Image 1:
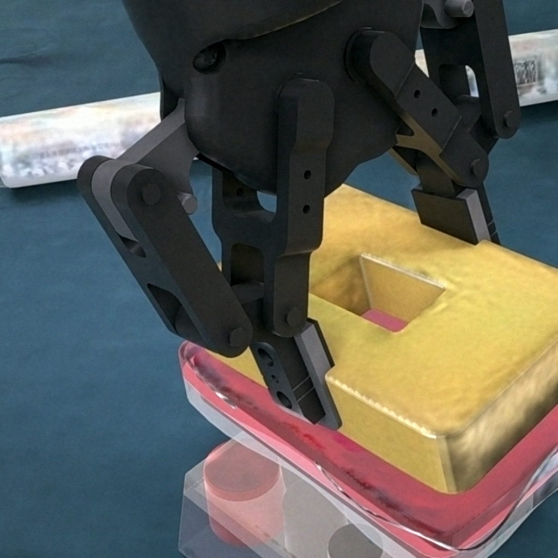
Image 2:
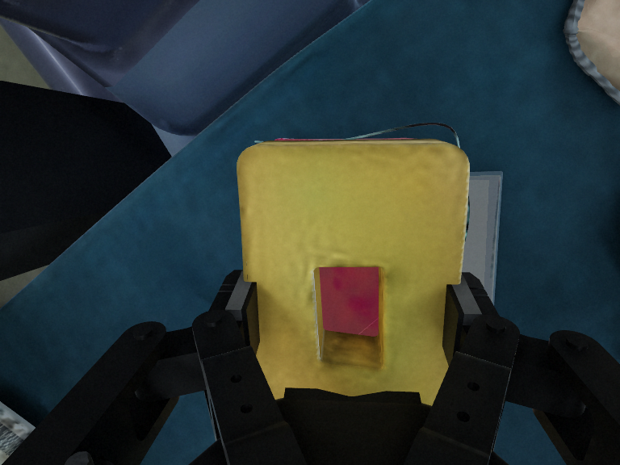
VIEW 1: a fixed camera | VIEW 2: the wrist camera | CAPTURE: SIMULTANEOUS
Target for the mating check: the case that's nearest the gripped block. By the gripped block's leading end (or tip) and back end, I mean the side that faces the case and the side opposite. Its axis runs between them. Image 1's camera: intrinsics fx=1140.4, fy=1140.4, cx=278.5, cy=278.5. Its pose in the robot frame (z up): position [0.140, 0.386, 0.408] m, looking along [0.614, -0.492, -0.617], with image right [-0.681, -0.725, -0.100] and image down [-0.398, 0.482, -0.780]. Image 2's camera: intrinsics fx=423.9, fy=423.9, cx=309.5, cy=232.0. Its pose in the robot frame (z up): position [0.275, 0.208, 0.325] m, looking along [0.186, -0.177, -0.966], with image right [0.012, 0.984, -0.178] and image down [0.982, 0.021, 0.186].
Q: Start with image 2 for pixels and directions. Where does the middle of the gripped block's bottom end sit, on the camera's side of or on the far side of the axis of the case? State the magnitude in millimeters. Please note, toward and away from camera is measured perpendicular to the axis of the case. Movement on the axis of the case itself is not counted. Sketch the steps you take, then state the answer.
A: Image 2: leading end at (348, 287), case at (351, 292)
Image 1: leading end at (392, 349), case at (380, 366)
Let g be the gap along the axis, d the offset away from image 2's camera, and s the offset to the right in image 2
s ≈ -1.6 mm
In image 2 it looks -1.4 mm out along the axis: 0.33 g + 0.94 d + 0.01 s = -1.4
In image 1 it looks 5.3 mm out along the axis: 0.73 g + 0.58 d - 0.35 s = 5.3
Solving: g = 10.6 mm, d = -5.2 mm
Answer: camera's side, 5.2 mm
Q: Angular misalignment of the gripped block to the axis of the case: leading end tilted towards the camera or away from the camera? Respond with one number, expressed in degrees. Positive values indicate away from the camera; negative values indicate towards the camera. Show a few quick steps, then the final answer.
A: Leading end at (348, 287)
20 mm back along its center line: (349, 310)
If it were straight, that would be at (343, 305)
The difference has a component of 3.4 px away from the camera
At about 2.71 px/mm, that's 3.4 / 2.71 = 1.3 mm
Its back end leans asin(1.3 / 20) = 4° that way, so its leading end points towards the camera
Answer: -4
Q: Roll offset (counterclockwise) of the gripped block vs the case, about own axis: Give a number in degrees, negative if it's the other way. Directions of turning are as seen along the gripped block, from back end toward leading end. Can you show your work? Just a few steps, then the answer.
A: Across its leading end, its midline runs from (258, 286) to (442, 288)
Matched to the case, that would run from (258, 286) to (442, 288)
So it's rolled about 0°
Answer: 0
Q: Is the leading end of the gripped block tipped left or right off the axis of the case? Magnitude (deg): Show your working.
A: Leading end at (348, 287)
20 mm back along its center line: (349, 310)
If it were straight, that would be at (343, 305)
The difference has a component of 6.7 px right
At about 2.9 px/mm, that's 6.7 / 2.9 = 2.3 mm
Its back end leans asin(2.3 / 20) = 7° that way, so its leading end points left
Answer: left, 7°
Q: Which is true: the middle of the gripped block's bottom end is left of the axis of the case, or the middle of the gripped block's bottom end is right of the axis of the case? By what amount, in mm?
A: left, 1.6 mm
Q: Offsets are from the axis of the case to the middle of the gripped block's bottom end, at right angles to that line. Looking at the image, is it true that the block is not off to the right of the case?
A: Yes
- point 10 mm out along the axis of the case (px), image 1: (379, 343)
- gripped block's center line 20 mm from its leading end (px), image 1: (381, 301)
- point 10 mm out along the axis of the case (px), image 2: (349, 300)
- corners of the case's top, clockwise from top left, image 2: (250, 139), (464, 135), (448, 437), (261, 418)
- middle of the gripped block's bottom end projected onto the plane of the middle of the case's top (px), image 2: (351, 279)
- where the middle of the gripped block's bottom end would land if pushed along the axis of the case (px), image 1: (393, 373)
